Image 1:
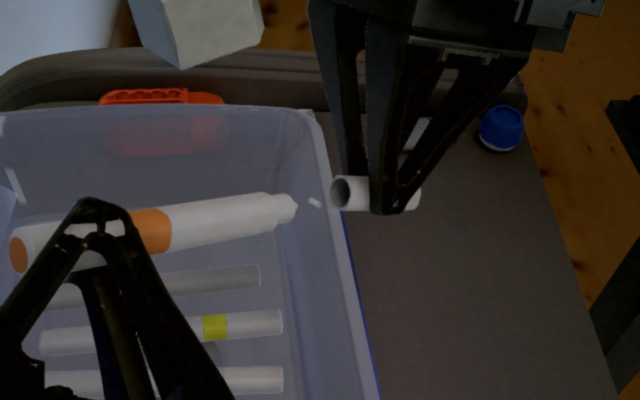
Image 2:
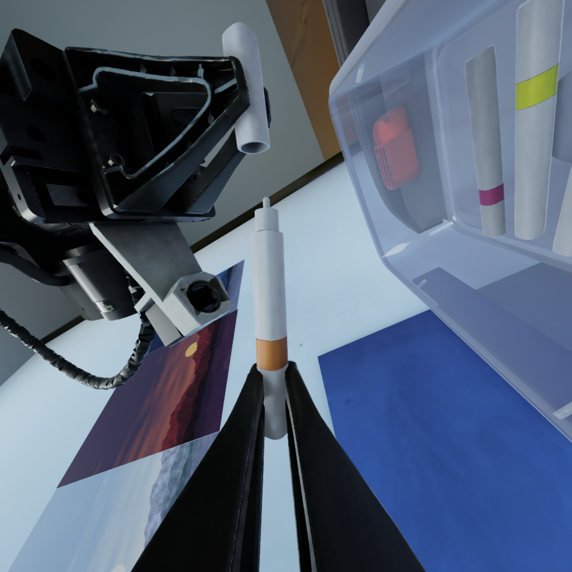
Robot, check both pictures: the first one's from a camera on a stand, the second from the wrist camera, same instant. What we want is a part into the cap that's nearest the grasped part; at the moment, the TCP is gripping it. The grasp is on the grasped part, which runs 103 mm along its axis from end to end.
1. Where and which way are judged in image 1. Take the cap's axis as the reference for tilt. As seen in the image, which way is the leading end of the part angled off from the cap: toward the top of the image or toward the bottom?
top
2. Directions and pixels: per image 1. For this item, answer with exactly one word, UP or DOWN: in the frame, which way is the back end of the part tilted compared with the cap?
DOWN
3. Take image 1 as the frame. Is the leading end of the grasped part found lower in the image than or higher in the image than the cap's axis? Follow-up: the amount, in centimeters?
Lower, 0.50 cm
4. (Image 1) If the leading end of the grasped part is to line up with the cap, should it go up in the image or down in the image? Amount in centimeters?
Up, 0.50 cm
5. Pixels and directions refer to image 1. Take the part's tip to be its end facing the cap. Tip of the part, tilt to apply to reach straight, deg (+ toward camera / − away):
11.6°
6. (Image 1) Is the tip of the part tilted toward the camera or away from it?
away
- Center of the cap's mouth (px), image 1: [340, 192]
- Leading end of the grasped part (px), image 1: [296, 205]
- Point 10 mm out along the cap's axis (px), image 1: [319, 192]
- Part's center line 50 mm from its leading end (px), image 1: [185, 225]
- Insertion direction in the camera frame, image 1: [0.79, 0.01, 0.61]
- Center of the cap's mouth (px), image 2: [254, 147]
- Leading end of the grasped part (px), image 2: [266, 197]
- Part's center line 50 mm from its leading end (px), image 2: [270, 313]
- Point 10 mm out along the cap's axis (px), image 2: [257, 173]
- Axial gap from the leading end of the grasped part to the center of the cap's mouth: 2.05 cm
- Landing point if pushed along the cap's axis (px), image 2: [259, 142]
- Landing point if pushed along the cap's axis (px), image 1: [341, 206]
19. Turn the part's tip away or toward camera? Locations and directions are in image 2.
toward
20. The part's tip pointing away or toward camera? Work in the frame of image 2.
away
